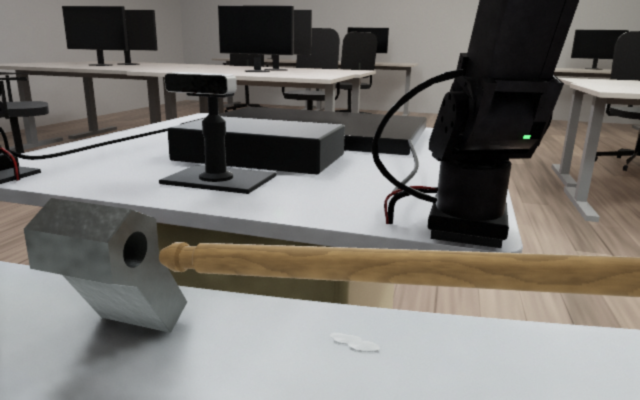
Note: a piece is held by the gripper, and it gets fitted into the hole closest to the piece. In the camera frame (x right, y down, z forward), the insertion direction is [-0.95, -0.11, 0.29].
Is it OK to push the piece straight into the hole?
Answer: Not yet. Swing the piece's rear end 6° down in the image and 3° farther from the camera, pivoting on its leading end. Then slide it straight in.
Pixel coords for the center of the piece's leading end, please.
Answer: x=164, y=256
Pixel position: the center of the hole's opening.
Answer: x=135, y=249
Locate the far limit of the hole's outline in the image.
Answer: x=146, y=251
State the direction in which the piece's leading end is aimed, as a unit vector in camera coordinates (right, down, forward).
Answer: [-0.95, 0.00, 0.32]
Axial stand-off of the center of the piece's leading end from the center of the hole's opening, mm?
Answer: 11.0 mm
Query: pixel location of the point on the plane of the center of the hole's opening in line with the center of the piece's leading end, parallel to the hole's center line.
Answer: x=136, y=251
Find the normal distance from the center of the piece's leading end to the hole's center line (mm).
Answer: 1.1
